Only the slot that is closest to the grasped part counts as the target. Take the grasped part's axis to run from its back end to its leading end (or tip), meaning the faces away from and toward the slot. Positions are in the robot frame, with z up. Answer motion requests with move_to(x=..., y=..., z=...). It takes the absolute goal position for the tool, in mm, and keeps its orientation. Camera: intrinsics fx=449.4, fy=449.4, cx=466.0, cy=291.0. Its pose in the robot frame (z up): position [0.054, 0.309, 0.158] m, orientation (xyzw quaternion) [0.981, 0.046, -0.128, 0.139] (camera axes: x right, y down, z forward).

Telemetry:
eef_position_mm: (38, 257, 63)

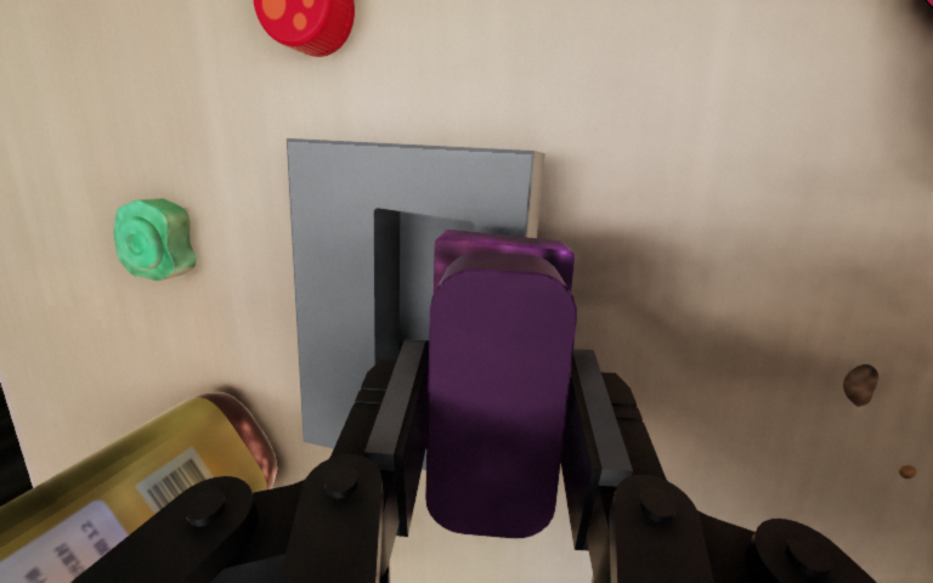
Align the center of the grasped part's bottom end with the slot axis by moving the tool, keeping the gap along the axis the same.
move_to(x=9, y=258, z=63)
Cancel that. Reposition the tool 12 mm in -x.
move_to(x=26, y=257, z=63)
